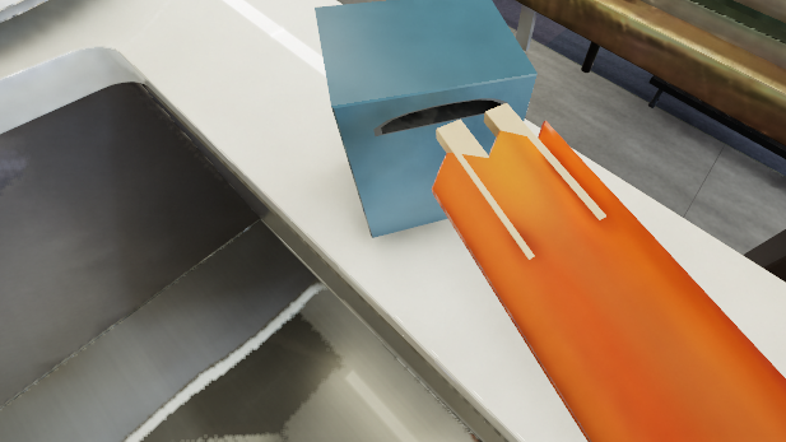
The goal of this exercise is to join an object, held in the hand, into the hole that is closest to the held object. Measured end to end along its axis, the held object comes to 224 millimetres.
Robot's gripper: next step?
Tilt the object's back end 12° to the left and 3° nearer to the camera, pivoting on its leading end. Move the object 4.7 mm to the left and 7.7 mm further from the camera. Then push it straight in.
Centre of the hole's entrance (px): (443, 113)
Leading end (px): (471, 120)
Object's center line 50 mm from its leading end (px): (681, 386)
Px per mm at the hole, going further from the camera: 3.1
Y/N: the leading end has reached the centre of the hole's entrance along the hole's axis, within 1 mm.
No
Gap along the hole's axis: 10.9 mm
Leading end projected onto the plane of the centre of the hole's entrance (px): (454, 81)
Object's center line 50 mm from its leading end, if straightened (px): (609, 433)
